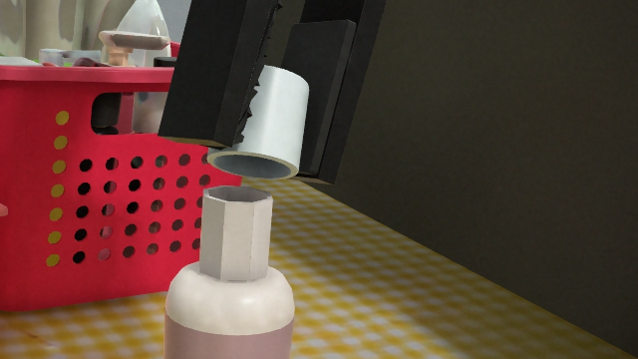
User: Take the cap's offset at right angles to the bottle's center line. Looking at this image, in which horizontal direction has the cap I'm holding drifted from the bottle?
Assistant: To the right.

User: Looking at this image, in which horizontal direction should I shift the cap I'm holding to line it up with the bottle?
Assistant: To the left.

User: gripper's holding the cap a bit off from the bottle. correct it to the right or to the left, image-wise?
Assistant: to the left

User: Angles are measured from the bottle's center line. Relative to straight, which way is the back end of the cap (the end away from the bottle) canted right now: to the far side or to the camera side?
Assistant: Far side

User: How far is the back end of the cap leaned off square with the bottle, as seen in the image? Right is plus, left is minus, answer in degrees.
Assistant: 4°

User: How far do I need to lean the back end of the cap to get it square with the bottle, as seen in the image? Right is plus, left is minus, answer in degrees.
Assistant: -4°

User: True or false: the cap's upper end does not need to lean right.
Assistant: true
